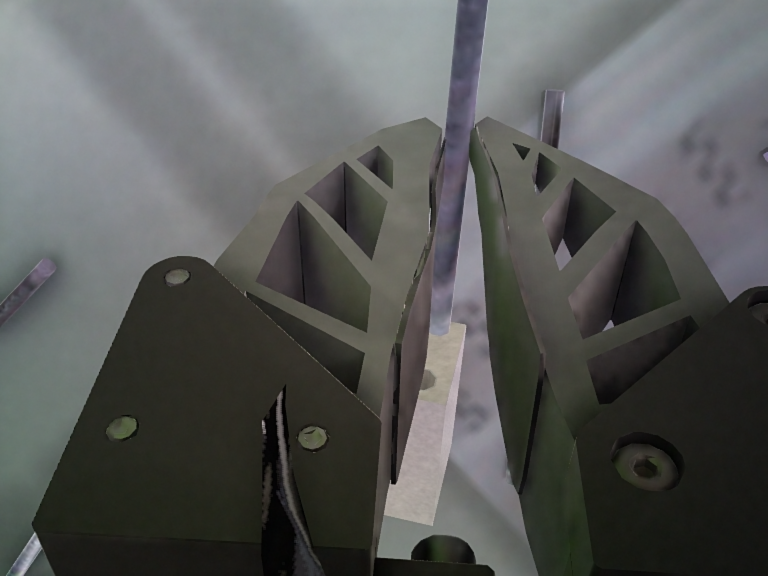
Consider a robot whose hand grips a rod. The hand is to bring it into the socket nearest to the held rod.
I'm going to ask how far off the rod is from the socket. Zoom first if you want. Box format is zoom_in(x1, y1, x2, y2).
zoom_in(250, 170, 510, 430)
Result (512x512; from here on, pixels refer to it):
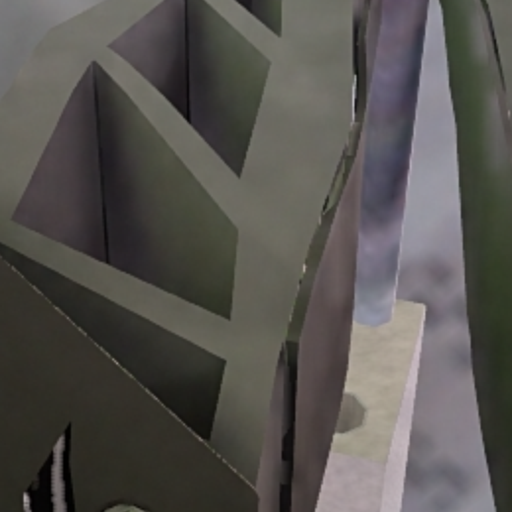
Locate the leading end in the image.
(370, 311)
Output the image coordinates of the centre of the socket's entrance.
(337, 412)
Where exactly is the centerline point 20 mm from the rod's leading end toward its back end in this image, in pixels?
(388, 147)
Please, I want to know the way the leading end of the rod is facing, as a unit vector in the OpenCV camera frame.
[-0.04, 0.79, 0.61]
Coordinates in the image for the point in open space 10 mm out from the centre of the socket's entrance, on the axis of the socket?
(342, 346)
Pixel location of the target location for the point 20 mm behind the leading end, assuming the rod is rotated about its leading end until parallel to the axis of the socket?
(385, 154)
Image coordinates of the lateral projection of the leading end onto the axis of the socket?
(346, 291)
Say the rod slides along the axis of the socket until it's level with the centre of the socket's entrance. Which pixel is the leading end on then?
(359, 432)
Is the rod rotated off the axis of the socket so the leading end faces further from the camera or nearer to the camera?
nearer
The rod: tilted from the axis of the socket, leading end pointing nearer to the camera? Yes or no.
yes
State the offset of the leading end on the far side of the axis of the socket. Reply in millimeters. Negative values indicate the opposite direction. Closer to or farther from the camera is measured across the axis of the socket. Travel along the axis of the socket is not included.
-2.7
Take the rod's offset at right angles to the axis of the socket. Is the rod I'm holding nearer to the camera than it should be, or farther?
It's nearer than it should be.
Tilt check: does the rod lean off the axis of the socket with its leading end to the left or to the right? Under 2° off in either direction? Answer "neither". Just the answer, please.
neither
